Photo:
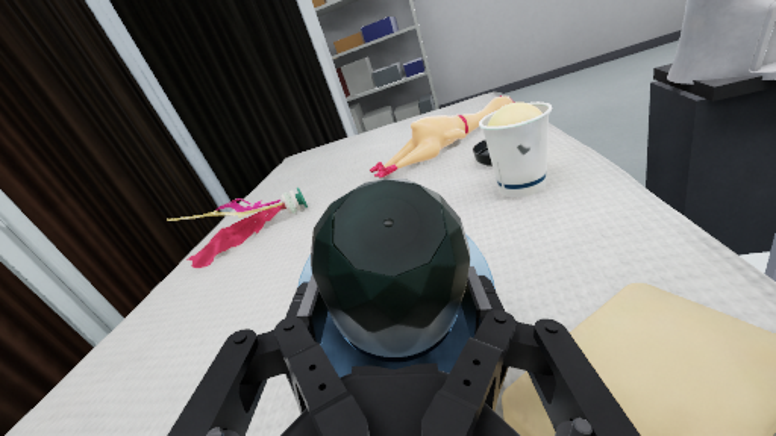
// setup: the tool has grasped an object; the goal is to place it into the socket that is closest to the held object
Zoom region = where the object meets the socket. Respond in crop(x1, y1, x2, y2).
crop(310, 160, 530, 380)
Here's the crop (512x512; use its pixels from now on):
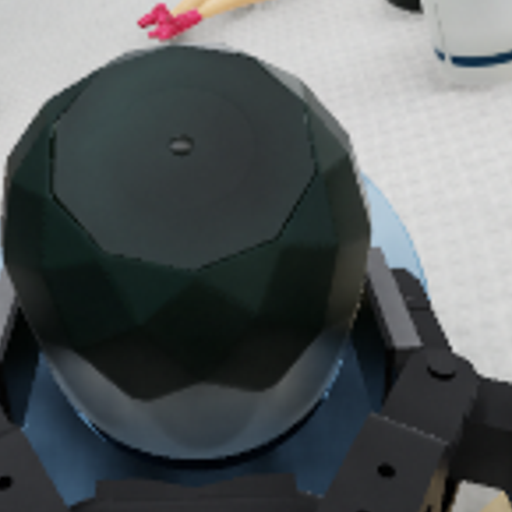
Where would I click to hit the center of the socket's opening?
(195, 306)
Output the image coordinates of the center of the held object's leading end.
(193, 292)
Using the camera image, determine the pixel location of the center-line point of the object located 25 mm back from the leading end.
(189, 248)
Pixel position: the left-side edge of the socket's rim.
(45, 326)
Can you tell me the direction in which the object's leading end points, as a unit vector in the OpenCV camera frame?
[0.05, 0.55, 0.83]
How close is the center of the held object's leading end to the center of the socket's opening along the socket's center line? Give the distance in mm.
Hard to tell from this far: about 6 to 27 mm. A closer look would help.
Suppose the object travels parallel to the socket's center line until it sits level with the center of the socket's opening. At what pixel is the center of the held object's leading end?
(195, 303)
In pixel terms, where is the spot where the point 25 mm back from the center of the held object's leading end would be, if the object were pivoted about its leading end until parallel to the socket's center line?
(189, 259)
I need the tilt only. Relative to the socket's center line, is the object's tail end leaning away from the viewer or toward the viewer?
away
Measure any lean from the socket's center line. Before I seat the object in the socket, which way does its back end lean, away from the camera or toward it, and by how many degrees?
Away from the camera, by 5.9 degrees.
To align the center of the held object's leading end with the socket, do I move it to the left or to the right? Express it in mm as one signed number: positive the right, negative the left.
0.0
